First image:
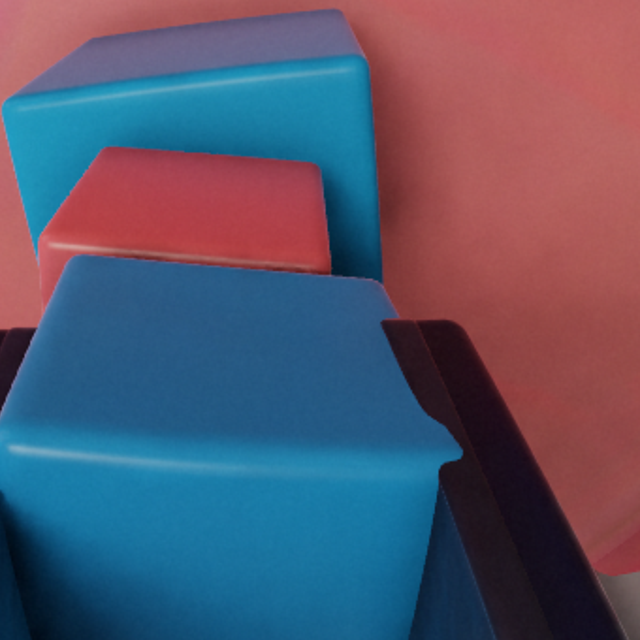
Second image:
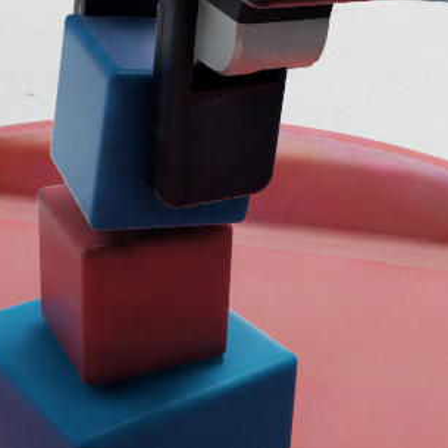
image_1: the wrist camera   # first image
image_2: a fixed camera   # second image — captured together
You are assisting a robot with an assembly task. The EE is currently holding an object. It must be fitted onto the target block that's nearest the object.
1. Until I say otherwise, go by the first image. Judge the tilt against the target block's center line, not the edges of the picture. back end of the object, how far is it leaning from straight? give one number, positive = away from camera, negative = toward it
-5.9°
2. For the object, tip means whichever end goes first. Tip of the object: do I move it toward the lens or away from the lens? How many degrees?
Toward the lens, 5.9°
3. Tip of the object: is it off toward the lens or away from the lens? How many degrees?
Away from the lens, 5.9°
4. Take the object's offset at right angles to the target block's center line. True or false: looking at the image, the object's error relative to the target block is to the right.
True
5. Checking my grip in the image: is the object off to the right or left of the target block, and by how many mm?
Right, 4.1 mm
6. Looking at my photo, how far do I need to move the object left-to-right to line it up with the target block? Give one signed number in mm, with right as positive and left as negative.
-4.1 mm
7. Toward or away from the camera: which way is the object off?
Toward the camera
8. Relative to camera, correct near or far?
Far
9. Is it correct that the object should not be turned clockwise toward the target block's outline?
Yes
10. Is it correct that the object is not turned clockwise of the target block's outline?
No
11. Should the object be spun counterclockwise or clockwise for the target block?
Counterclockwise
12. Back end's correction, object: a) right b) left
b
